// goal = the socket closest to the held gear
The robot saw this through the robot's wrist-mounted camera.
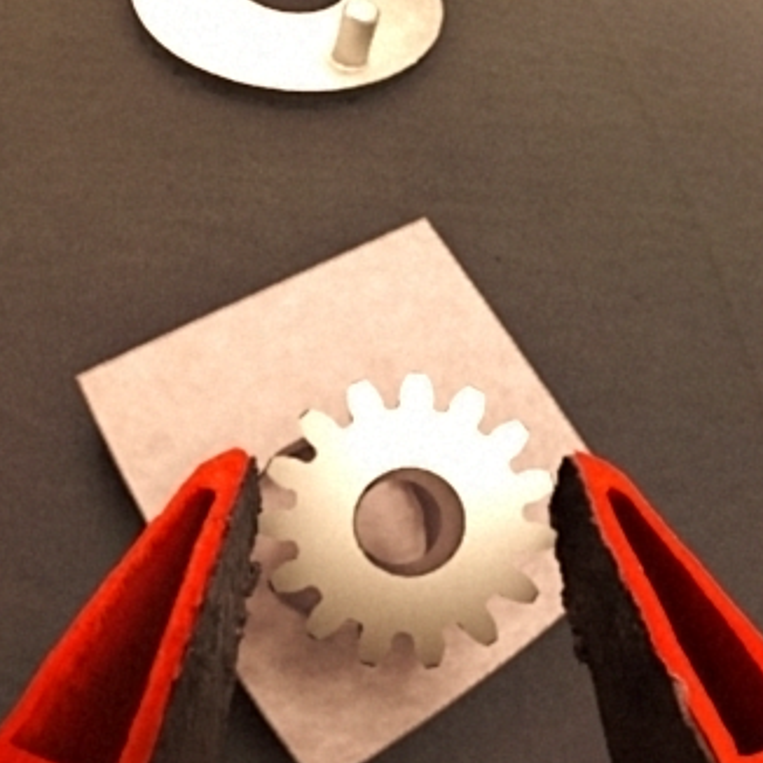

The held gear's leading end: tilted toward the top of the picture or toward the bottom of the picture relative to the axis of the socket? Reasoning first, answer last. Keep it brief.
Leading end at x=398, y=521
20 mm back along its center line: x=406, y=521
If it were straight, that would be at x=433, y=504
The difference has a component of 16.5 px toward the bottom of the picture
At about 6.66 px/mm, that's 16.5 / 6.66 = 2.5 mm
Its rear end leans asin(2.5 / 20) = 7° that way, so its leading end points toward the top of the picture
Final answer: up
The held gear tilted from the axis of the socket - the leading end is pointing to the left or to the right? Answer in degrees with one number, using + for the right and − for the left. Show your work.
Leading end at x=398, y=521
20 mm back along its center line: x=406, y=521
If it were straight, that would be at x=433, y=504
The difference has a component of 26.1 px to the left
At about 6.58 px/mm, that's 26.1 / 6.58 = 4.0 mm
Its rear end leans asin(4.0 / 20) = 12° that way, so its leading end points to the right
Final answer: 12
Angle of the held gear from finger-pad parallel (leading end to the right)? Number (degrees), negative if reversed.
-1
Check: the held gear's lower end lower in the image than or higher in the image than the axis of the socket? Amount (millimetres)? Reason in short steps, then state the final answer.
Leading end at x=398, y=521, socket at x=347, y=525
Gap along the axis ≈ 32.4 mm
Pushed straight in, it lands at x=360, y=539
Its miss has a component of 13.3 px toward the bottom of the picture
Scale that way ≈ 4.39 px/mm
Offset = 13.3 / 4.39 = 3.0 mm
Final answer: 3.0 mm lower
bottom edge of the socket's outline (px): x=346, y=626
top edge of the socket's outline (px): x=349, y=427
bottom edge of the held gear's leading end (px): x=398, y=639
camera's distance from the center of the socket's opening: 14.8 cm
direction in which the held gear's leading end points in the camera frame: [-0.03, 0.37, 0.93]
